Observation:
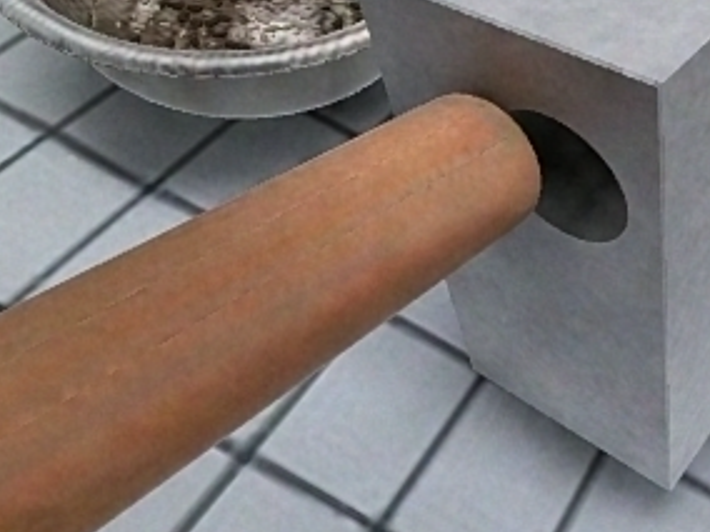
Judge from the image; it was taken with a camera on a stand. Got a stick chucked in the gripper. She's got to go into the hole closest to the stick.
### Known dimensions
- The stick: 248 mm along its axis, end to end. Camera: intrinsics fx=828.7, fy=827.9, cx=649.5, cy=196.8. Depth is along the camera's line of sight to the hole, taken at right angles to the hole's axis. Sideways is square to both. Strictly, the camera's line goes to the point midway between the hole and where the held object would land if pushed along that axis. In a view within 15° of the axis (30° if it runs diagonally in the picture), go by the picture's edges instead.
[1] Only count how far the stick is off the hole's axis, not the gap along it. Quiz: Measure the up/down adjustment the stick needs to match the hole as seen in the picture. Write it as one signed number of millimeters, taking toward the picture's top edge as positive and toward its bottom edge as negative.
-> -11.1 mm
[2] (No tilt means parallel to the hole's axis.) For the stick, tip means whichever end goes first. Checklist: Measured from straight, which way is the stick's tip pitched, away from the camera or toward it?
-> The tip is pitched 11° away from the camera.
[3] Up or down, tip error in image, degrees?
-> Down 6°
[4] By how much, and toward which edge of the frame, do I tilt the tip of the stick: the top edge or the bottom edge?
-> 6° toward the top edge
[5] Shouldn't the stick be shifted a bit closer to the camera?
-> Yes
